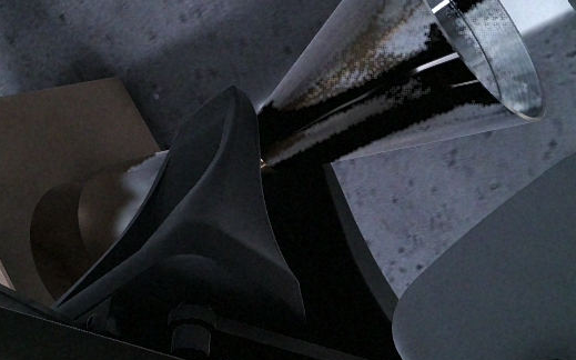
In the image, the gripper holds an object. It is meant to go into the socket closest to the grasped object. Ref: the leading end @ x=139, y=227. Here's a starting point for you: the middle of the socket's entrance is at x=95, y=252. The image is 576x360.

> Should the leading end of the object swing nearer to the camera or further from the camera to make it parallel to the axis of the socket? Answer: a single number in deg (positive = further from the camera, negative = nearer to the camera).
-9
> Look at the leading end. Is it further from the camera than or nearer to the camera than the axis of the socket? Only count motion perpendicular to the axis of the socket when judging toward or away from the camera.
Further
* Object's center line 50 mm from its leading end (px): x=255, y=153
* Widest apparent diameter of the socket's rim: 157 px
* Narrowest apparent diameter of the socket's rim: 110 px
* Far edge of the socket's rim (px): x=138, y=226
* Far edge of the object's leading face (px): x=180, y=201
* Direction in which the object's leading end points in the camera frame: [-0.66, 0.48, 0.57]
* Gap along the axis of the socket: 5.2 mm
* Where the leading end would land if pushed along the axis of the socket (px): x=127, y=234
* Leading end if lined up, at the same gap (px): x=108, y=244
